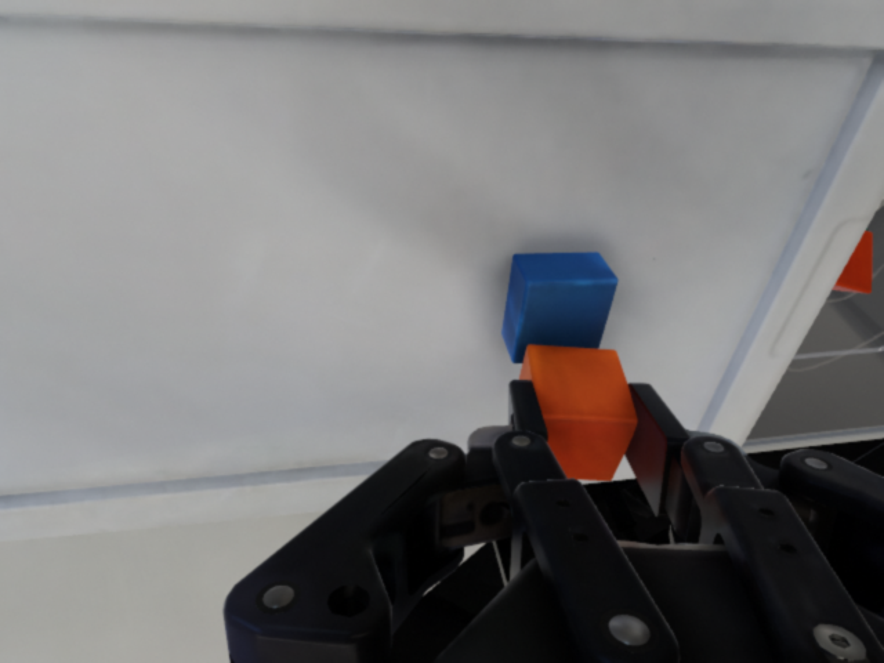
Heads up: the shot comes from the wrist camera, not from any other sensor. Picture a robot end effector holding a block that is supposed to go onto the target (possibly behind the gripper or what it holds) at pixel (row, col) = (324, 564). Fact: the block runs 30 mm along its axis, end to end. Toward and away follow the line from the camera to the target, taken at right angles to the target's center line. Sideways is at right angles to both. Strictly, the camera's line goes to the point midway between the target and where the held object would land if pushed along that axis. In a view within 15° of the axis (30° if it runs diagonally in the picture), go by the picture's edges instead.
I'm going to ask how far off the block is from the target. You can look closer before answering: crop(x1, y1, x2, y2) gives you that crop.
crop(430, 200, 730, 500)
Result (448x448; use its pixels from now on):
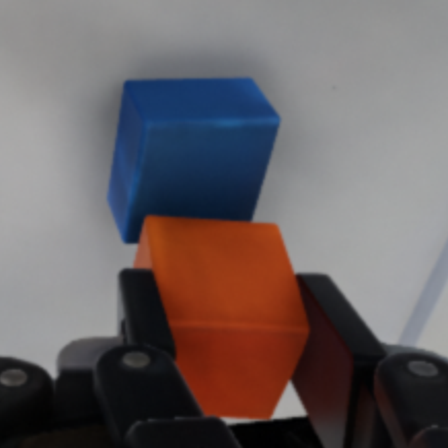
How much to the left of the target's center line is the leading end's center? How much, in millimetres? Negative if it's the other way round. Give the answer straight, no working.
8.5
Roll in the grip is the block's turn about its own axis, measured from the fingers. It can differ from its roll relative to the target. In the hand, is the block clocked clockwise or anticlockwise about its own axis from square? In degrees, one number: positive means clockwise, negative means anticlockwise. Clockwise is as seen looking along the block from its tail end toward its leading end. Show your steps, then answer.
Across its leading end, its midline runs from (132, 262) to (260, 269)
Square in the fingers, that would run from (131, 266) to (261, 265)
So it's rolled about 5° clockwise
=> 5
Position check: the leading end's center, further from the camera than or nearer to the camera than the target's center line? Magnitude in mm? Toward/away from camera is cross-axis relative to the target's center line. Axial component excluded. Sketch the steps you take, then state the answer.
Leading end at (196, 265), target at (200, 185)
Gap along the axis ≈ 4.3 mm
Pushed straight on, it lands at (190, 253)
Its miss has a component of 56.7 px further from the camera
Scale that way ≈ 3.23 px/mm
Offset = 56.7 / 3.23 = 17.6 mm
=> Further, 17.6 mm
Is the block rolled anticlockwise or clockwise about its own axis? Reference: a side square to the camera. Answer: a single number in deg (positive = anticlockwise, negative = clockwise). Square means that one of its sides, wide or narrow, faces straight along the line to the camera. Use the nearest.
-21
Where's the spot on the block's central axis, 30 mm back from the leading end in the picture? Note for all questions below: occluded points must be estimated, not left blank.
(220, 375)
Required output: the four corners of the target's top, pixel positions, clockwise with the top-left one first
(144, 122), (286, 117), (249, 239), (122, 247)
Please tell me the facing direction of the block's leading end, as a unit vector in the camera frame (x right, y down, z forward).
[0.01, -0.66, 0.76]
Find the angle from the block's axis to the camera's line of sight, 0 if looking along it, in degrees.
47 deg
